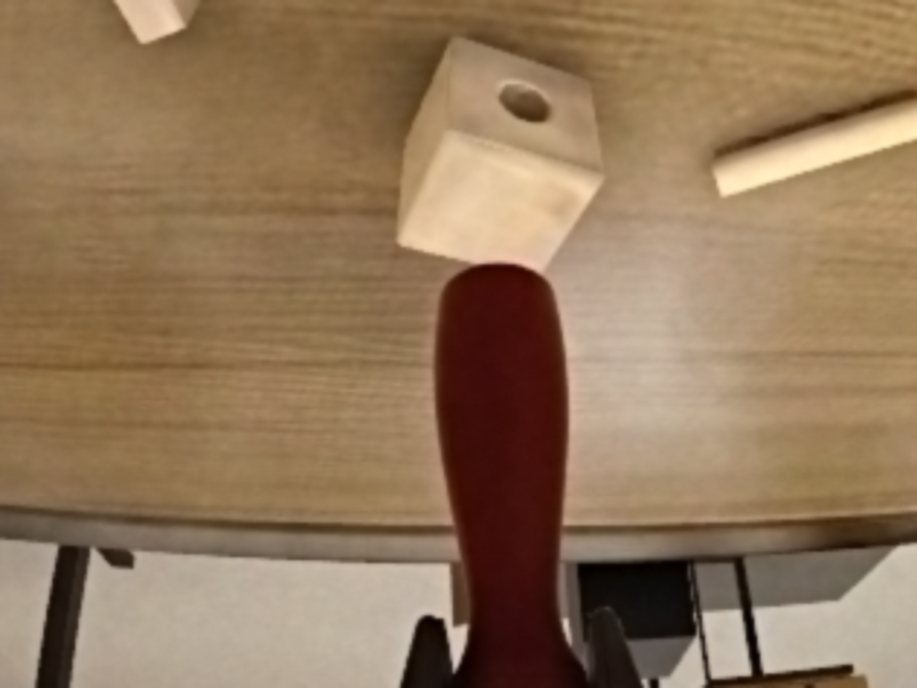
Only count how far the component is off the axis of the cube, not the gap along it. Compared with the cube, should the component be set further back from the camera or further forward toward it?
Further back
